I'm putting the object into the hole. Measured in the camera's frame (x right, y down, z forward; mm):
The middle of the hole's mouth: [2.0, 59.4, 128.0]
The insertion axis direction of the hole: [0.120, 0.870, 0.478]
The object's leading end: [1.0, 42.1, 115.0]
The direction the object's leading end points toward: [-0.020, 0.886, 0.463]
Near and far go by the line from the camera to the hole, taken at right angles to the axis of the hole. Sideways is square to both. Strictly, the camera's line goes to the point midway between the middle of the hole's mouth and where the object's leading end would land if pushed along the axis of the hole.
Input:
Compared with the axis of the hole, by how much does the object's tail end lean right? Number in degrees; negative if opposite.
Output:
8.1
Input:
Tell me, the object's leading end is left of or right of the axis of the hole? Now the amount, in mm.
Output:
right, 1.2 mm
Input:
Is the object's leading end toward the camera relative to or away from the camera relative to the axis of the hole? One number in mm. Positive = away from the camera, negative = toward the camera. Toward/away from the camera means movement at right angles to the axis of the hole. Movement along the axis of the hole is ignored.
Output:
-3.2
